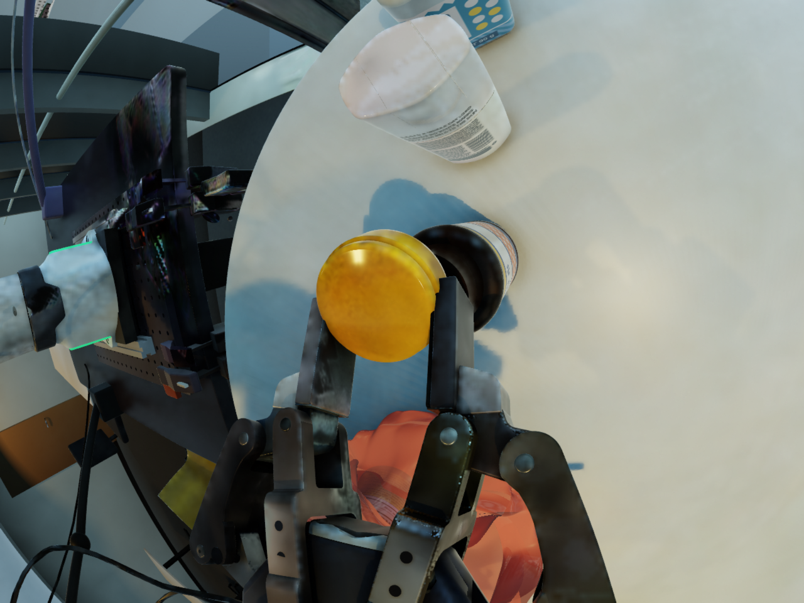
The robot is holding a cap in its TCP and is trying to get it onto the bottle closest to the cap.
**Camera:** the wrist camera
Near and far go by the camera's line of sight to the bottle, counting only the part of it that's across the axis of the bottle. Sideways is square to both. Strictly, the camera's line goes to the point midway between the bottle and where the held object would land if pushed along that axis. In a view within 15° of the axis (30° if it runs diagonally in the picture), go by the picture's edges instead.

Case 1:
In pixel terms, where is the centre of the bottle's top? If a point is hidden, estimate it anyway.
(423, 298)
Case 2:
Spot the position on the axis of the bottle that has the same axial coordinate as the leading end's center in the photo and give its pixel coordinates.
(415, 303)
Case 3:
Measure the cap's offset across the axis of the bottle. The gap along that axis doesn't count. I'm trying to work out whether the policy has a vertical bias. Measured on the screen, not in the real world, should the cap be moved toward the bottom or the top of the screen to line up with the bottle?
Bottom
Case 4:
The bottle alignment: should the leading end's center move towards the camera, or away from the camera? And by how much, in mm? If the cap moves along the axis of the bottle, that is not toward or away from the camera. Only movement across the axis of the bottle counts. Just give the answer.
towards, 5.4 mm
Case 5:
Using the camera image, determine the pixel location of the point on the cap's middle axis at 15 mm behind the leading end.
(370, 307)
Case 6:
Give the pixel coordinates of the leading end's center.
(389, 288)
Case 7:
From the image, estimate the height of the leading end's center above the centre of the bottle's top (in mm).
8.2 mm
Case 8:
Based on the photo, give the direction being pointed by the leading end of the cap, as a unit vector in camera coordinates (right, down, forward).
[0.35, -0.40, 0.85]
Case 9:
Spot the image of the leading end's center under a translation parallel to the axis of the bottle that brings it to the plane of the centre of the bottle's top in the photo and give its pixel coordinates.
(399, 284)
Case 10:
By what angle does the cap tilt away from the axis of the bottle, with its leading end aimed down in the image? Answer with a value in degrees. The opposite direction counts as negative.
-10
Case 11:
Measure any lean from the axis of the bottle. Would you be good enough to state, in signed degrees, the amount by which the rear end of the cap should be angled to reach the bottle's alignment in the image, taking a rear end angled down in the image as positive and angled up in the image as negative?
-10°
